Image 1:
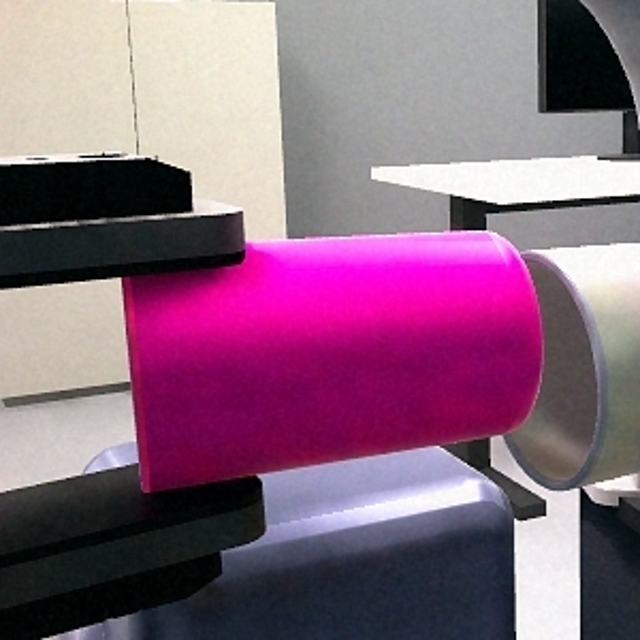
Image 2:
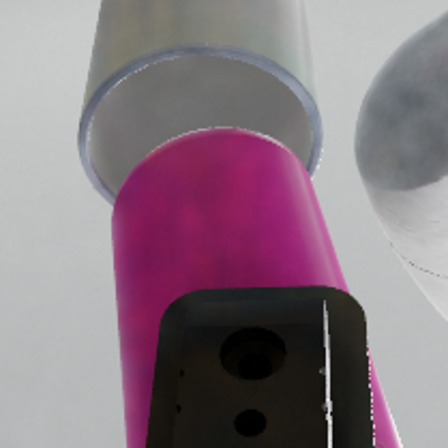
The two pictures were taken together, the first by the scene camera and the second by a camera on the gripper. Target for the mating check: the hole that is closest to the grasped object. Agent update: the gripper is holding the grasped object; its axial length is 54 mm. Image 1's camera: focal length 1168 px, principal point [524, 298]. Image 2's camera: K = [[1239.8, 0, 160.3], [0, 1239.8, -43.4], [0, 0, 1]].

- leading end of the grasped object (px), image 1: [516, 329]
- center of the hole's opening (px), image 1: [537, 371]
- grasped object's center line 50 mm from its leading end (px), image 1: [160, 367]
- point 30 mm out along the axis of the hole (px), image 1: [346, 402]
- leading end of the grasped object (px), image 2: [209, 194]
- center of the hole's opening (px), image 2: [200, 146]
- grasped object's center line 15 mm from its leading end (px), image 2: [229, 268]
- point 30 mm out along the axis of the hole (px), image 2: [205, 305]
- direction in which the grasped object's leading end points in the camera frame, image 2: [-0.15, -0.51, 0.85]
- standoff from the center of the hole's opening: 3 mm
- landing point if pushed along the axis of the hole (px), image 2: [208, 180]
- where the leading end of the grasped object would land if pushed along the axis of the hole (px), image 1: [535, 327]
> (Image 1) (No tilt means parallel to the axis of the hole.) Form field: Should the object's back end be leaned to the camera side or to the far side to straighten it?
The back end should be leaned 9° to the camera side.
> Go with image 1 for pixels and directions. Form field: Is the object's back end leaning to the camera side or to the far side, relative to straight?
The back end leans 9° to the far side.
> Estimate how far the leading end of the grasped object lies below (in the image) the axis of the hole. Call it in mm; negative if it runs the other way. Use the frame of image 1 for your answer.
-7
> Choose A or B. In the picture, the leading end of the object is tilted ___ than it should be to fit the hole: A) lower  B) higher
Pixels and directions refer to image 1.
A
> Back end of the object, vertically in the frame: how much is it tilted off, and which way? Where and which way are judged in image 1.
2°, up
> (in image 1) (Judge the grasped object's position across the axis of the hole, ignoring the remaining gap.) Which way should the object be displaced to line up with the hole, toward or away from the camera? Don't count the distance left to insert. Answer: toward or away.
away
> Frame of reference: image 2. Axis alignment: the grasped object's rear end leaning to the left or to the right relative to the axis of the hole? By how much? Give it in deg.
right, 9°
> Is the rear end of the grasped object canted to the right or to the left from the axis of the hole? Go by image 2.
right
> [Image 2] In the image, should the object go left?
Yes
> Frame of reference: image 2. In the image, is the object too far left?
No
